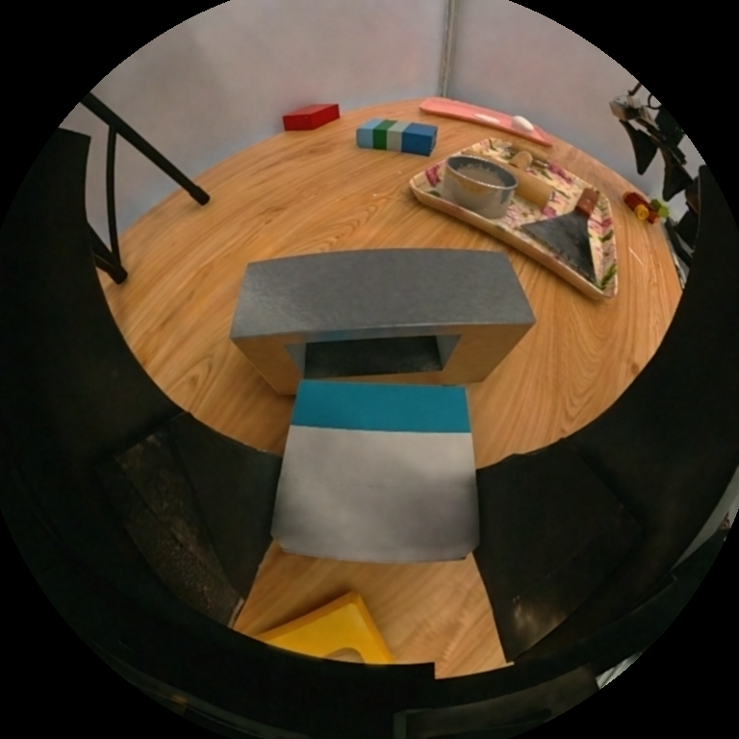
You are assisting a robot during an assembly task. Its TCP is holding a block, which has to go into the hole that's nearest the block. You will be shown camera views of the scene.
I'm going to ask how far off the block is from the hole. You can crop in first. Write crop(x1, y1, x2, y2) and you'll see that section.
crop(220, 270, 540, 590)
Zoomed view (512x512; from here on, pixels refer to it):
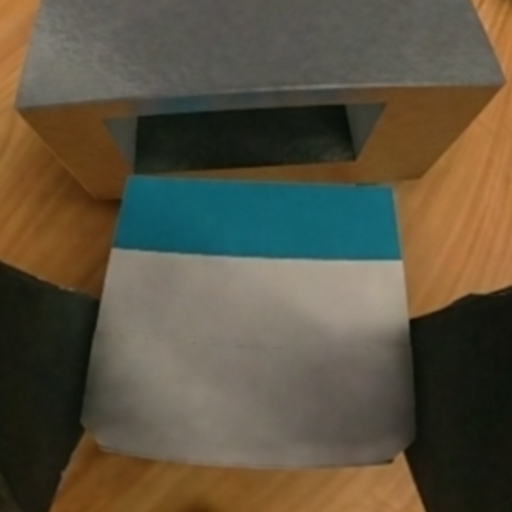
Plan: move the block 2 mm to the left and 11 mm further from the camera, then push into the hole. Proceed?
Not yet. That move goes the wrong way. Tilt the block's back end 6° to the right and 12° further from the camera, pivoting on its leading end. Move the block 2 mm to the left and 11 mm nearer to the camera. Then guide it straight in.
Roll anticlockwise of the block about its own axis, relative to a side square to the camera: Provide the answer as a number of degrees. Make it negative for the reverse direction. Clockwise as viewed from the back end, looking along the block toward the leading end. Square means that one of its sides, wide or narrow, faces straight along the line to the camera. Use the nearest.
0
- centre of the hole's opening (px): (245, 142)
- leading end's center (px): (258, 214)
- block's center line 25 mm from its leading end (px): (254, 306)
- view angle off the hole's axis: 64°
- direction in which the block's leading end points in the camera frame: [0.06, -0.81, 0.59]
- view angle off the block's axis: 61°
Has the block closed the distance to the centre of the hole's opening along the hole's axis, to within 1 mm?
no
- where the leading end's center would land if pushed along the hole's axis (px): (254, 158)
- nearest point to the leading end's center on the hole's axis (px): (250, 203)
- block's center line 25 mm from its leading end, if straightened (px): (265, 310)
